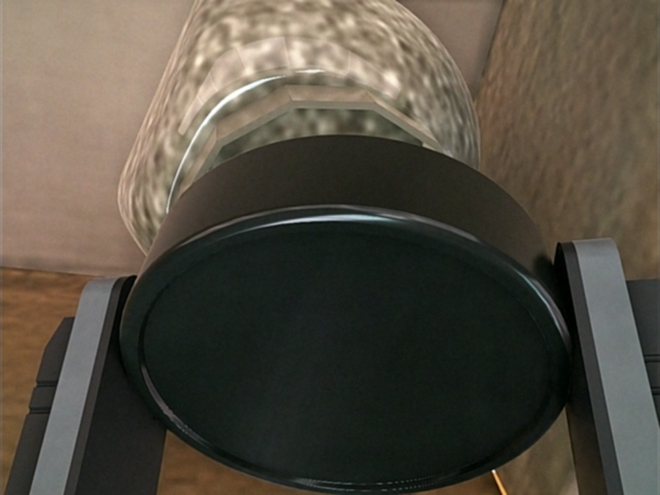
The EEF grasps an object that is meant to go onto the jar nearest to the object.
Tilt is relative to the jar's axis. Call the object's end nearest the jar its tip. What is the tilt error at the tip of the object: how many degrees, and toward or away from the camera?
11° toward the camera

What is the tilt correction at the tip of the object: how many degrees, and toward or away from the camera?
11° away from the camera

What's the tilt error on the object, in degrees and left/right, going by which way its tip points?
17° right

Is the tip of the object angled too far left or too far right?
Too far right
